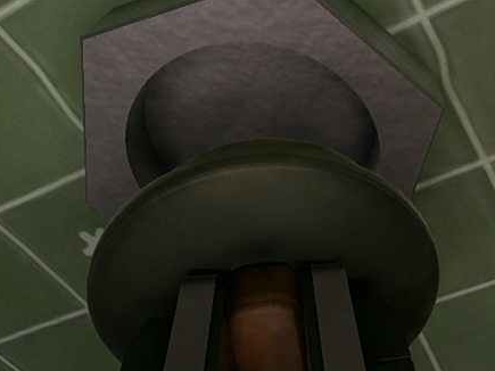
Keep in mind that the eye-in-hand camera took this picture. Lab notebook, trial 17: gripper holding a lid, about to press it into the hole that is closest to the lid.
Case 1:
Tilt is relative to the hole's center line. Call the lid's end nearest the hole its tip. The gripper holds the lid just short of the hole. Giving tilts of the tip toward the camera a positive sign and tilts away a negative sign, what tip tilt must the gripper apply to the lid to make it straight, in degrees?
+2°
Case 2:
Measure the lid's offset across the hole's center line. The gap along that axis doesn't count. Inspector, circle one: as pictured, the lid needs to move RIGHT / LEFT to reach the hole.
Left
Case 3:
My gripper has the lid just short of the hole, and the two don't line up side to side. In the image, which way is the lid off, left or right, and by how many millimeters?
Right, 7 mm
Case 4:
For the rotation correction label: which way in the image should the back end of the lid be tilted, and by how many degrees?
Left, 7°
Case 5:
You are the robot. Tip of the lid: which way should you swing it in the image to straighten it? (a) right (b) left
a
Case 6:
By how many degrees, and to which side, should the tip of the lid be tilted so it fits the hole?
7° to the right
